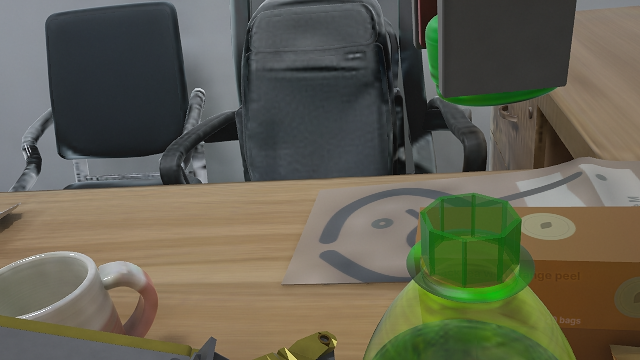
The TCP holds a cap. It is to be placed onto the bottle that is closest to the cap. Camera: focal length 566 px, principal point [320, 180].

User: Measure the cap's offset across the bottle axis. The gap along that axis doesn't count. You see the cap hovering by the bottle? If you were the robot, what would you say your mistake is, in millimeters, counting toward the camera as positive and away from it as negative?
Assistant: -4.2 mm

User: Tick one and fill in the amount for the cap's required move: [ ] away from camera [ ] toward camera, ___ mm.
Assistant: Toward camera, 4.2 mm

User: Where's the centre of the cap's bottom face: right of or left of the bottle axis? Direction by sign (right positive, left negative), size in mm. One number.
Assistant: 6.2

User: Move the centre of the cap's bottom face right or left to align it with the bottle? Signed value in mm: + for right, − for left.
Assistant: -6.2

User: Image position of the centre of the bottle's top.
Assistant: [469, 215]

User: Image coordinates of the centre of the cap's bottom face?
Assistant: [499, 83]

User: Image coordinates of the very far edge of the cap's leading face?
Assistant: [498, 65]

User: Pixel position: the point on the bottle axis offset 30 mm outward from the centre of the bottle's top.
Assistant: [470, 100]

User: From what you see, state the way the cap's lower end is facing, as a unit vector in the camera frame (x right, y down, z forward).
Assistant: [0.22, 0.88, 0.43]

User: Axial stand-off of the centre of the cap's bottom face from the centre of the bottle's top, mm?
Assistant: 32.5 mm

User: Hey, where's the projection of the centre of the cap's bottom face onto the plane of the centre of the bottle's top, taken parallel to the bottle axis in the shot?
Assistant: [495, 208]

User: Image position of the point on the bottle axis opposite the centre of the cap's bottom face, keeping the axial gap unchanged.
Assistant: [470, 90]

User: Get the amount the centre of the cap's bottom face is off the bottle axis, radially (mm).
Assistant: 7.5
